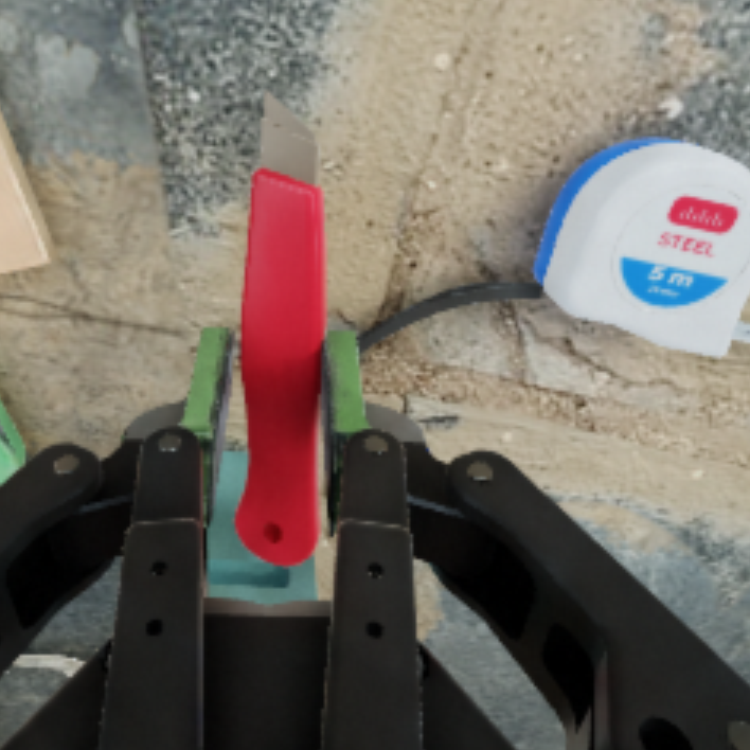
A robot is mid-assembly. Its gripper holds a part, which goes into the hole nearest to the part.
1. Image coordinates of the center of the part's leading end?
(276,557)

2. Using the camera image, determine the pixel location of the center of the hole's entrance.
(247,573)

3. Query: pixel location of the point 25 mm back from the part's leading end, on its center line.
(277,494)

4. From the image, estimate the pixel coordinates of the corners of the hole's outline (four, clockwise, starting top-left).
(205,559), (290,563), (291,588), (202,583)

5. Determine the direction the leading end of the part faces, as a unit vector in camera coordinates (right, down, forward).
[-0.02, 0.92, 0.40]

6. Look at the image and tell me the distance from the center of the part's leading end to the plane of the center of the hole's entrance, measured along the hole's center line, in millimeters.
8

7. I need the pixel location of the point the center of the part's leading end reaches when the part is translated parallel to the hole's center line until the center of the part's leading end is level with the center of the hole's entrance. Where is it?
(273,574)

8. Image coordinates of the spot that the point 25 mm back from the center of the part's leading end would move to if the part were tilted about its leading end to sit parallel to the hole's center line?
(283,494)

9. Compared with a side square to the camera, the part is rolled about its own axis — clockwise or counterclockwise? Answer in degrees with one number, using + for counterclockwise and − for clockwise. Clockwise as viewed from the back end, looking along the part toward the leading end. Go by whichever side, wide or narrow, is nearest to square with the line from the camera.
-19

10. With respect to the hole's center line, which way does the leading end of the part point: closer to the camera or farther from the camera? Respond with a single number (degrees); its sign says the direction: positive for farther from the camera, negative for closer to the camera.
0

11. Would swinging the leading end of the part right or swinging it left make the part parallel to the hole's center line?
Left

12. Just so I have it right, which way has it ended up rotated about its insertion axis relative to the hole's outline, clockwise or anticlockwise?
Clockwise

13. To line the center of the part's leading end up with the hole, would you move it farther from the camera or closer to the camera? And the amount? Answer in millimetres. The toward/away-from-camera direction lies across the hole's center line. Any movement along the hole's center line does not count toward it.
1 mm closer

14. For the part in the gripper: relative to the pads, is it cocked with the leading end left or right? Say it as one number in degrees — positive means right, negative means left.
0

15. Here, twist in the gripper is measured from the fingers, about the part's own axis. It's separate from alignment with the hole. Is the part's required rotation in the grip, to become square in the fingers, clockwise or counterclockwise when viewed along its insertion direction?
Counterclockwise

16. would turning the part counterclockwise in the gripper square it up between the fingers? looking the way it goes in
yes
